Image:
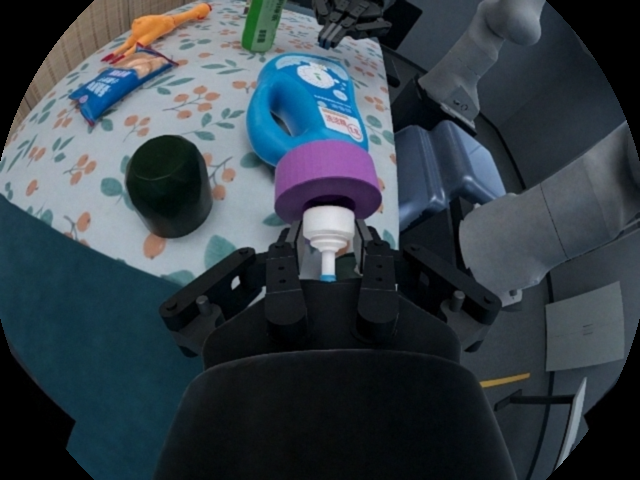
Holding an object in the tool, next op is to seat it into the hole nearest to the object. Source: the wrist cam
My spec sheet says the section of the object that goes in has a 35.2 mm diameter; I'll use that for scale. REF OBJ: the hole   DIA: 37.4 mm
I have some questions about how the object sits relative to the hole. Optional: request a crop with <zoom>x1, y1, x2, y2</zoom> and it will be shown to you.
<zoom>280, 170, 420, 310</zoom>
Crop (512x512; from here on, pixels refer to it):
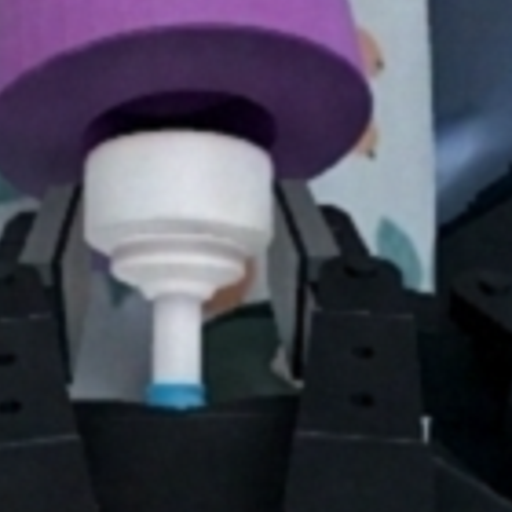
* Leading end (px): x=178, y=164
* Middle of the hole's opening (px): x=178, y=142
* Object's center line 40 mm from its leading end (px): x=176, y=376
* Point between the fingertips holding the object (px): x=178, y=242
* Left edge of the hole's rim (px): x=79, y=152
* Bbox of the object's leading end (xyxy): [86, 129, 271, 192]
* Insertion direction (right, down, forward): [-0.08, -0.94, 0.34]
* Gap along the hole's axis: 3 mm
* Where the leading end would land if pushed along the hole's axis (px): x=177, y=150
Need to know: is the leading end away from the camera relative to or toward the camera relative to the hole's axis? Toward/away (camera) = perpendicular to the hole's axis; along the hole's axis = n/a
Away
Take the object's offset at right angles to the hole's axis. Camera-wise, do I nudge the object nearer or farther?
nearer
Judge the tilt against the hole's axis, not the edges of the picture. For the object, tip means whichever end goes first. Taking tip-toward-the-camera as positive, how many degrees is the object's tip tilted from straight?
6 degrees
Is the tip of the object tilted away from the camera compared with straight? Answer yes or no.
no
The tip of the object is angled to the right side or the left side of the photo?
It is angled to the right side.
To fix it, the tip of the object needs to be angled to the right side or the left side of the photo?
It needs to be angled to the left side.
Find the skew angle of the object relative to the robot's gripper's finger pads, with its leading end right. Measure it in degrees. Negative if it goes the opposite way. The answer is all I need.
2
